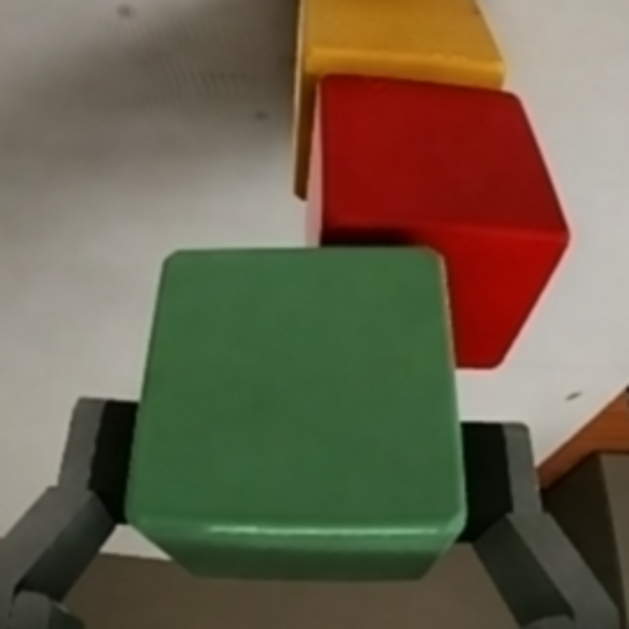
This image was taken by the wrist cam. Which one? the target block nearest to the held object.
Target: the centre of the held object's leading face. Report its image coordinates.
(307,317)
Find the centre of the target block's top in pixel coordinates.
(427,309)
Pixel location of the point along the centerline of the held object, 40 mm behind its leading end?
(301,519)
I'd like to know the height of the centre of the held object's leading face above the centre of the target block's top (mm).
2.3 mm
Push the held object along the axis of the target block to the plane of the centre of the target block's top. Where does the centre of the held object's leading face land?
(307,308)
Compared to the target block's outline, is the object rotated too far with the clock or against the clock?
against
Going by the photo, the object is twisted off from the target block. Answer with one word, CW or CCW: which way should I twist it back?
CW
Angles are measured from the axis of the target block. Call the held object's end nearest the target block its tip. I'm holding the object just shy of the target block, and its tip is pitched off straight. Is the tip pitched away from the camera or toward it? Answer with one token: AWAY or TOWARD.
TOWARD
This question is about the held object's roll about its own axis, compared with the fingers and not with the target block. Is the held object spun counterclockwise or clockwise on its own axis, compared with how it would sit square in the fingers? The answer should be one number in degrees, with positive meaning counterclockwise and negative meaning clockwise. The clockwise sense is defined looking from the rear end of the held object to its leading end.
7
